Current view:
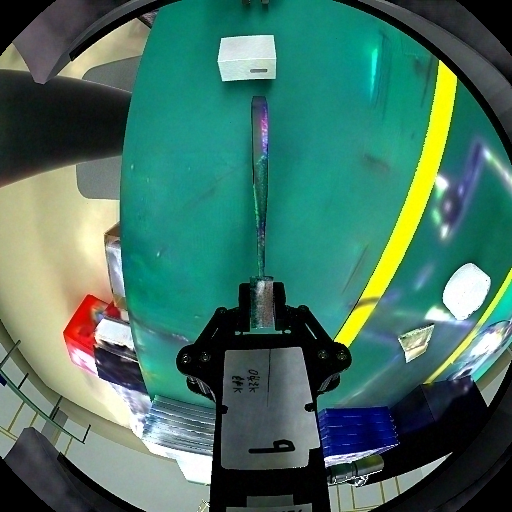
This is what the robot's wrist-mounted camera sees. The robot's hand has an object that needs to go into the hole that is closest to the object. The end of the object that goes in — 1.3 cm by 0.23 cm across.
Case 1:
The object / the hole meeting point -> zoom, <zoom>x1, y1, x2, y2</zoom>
<zoom>200, 20, 320, 140</zoom>
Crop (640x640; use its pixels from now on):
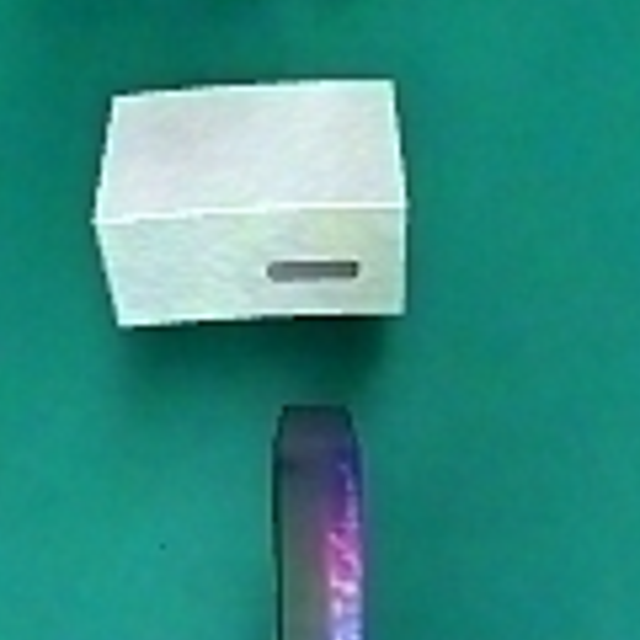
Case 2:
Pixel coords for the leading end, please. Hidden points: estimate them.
(315, 408)
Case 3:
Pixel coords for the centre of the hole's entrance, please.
(313, 270)
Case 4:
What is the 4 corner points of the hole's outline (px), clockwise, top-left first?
(265, 262), (359, 260), (359, 279), (267, 281)
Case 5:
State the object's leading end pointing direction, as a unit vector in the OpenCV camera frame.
[-0.01, -0.99, -0.12]
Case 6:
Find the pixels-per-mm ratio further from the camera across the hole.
4.2
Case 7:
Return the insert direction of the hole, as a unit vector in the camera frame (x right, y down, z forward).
[-0.01, -1.00, 0.06]
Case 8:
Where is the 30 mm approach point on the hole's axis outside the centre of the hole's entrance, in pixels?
(316, 385)
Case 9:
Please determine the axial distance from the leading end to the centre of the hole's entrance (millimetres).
35.2
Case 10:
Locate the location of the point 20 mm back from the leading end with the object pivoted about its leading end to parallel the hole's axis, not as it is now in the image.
(317, 502)
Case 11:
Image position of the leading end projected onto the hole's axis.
(317, 407)
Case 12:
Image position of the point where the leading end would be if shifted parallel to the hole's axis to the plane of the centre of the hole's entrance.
(311, 270)
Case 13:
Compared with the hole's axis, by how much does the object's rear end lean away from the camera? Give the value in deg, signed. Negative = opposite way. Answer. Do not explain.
10.5
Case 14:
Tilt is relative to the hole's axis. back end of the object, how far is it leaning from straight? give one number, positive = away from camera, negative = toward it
+10.5°
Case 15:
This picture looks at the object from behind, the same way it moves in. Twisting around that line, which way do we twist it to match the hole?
Counterclockwise.
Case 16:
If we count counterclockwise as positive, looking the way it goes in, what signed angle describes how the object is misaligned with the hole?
-8.6°
